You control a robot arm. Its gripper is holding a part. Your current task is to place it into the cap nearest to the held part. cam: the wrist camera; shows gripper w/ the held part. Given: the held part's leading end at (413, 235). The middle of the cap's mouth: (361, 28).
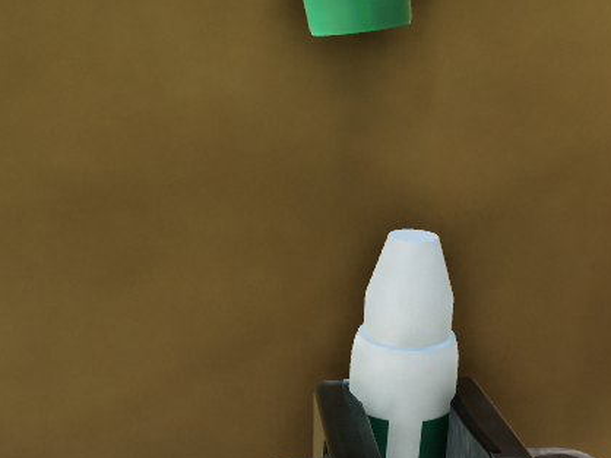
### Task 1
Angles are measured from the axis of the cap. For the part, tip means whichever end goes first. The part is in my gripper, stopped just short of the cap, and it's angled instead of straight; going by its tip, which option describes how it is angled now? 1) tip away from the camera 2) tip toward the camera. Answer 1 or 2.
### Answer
1
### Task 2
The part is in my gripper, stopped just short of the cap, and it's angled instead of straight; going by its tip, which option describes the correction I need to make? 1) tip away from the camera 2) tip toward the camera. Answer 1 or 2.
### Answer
2
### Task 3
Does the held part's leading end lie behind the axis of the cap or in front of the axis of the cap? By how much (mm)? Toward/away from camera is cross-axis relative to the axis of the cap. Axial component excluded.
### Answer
Can't tell exactly from this view: probably between 17.0 mm in front and 3.0 mm in front. I'd look again from closer, or from another side.
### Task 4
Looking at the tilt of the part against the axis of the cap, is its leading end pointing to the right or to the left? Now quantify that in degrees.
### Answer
right, 9 degrees
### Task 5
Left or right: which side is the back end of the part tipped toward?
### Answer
Left
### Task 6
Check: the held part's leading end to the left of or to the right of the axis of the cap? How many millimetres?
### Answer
right, 4.5 mm
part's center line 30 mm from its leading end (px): (400, 407)
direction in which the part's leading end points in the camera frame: [0.01, -0.97, -0.23]
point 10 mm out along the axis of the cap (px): (369, 90)
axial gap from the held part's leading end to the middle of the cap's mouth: 33.1 mm
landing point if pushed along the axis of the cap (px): (390, 27)
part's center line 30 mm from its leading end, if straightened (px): (428, 404)
